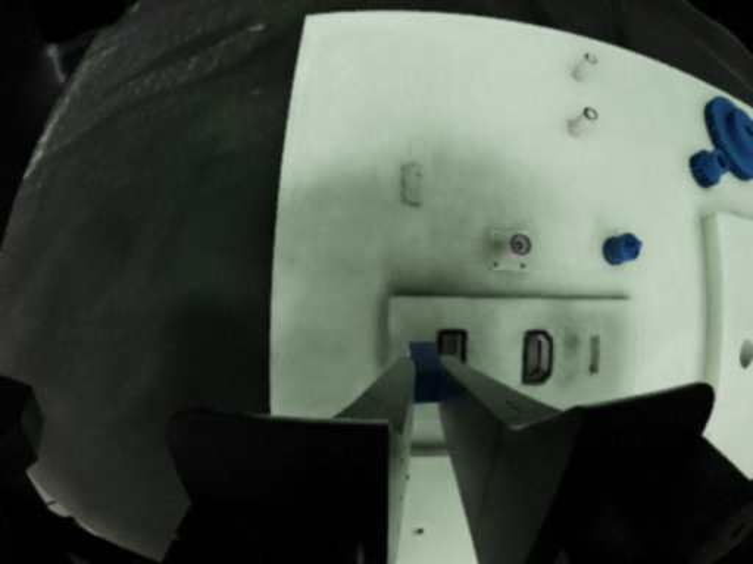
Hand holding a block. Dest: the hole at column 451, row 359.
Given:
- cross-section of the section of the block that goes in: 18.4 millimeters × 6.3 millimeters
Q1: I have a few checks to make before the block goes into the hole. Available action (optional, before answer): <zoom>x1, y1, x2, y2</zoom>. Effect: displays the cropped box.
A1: <zoom>340, 270, 490, 420</zoom>
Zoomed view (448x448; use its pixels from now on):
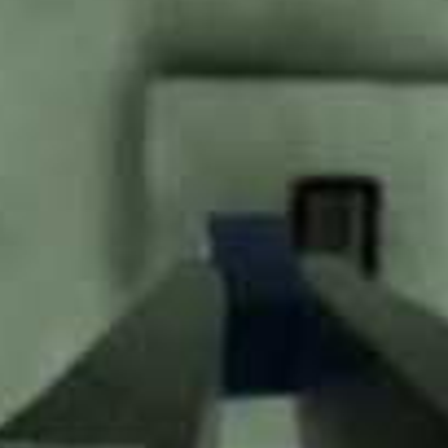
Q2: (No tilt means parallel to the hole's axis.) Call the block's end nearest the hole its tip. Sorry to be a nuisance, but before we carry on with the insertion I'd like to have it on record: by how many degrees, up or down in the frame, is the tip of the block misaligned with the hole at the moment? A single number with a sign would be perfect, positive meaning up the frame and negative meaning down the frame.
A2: +6°
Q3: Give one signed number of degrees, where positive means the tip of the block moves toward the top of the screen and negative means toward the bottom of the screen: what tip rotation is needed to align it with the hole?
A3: -6
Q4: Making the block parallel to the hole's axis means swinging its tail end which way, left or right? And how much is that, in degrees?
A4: 1° left
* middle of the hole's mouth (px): (333, 267)
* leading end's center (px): (237, 280)
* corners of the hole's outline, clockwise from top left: (307, 193), (364, 193), (357, 339), (302, 340)
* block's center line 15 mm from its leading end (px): (249, 315)
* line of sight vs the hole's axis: 13°
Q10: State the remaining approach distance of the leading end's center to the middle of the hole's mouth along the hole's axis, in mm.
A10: Unclear when looking along the axis: roughly 1 to 16 mm. A side view would help.
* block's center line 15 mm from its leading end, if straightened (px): (248, 301)
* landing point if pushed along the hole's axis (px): (232, 269)
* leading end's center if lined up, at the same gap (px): (345, 277)
